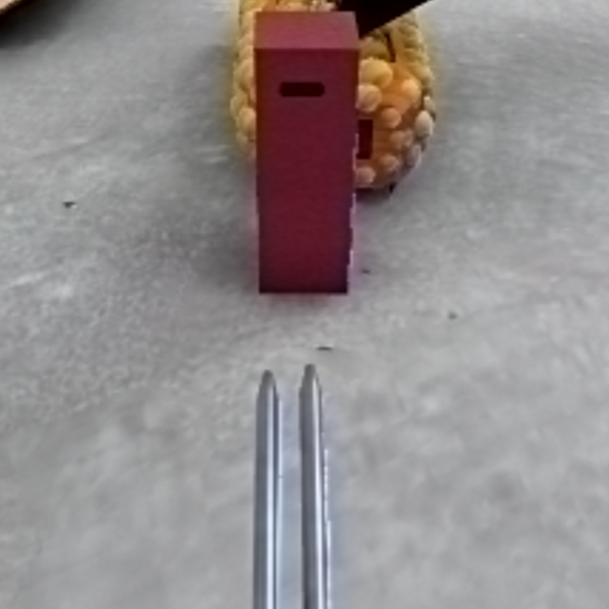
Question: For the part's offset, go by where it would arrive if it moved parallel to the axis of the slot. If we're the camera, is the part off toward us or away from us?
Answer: away from us
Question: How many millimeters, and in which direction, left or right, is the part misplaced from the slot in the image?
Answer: 5 mm, left
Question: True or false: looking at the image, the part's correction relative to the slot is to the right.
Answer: True
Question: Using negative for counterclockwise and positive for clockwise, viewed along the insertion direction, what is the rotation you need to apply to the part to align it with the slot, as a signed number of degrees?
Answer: +12°
